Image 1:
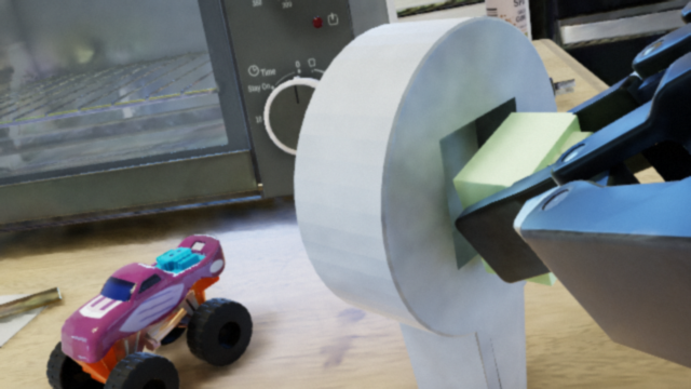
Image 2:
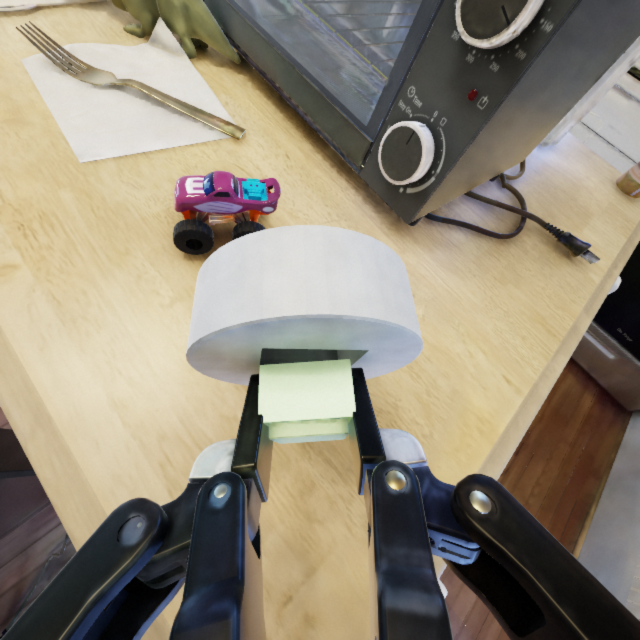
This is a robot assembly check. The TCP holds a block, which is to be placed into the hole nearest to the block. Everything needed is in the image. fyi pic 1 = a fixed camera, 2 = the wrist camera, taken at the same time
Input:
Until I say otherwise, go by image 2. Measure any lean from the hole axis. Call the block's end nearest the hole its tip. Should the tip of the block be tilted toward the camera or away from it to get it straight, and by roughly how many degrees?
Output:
Toward the camera, 2°

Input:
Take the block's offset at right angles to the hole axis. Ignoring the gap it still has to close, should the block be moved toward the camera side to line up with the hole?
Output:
Yes

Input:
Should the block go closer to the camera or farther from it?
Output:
Closer

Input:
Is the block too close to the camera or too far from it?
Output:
Too far
